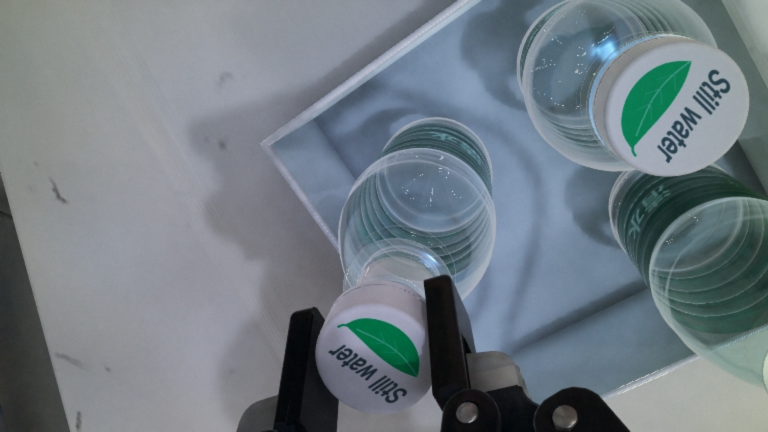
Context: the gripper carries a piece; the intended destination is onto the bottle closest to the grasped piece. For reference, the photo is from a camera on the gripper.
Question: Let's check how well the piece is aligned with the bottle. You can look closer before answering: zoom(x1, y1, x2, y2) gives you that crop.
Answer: zoom(290, 212, 510, 432)
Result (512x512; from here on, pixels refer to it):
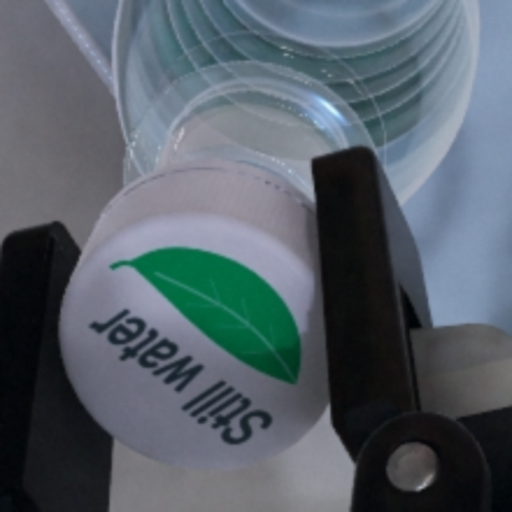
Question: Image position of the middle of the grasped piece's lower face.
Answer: [216, 285]
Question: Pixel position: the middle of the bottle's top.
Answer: [233, 242]
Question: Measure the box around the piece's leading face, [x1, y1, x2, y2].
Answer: [83, 158, 353, 406]
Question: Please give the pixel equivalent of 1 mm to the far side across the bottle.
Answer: 7.2
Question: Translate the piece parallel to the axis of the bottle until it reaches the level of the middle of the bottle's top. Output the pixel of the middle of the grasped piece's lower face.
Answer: [222, 268]
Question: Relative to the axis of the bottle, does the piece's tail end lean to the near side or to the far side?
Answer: Near side
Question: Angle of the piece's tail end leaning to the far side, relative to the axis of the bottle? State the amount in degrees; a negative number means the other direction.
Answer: -3
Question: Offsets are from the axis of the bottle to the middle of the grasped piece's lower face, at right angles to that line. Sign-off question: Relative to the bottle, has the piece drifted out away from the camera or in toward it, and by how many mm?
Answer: Out away from the camera, 4 mm
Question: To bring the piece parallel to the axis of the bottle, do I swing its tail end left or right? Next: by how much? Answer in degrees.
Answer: 0 deg
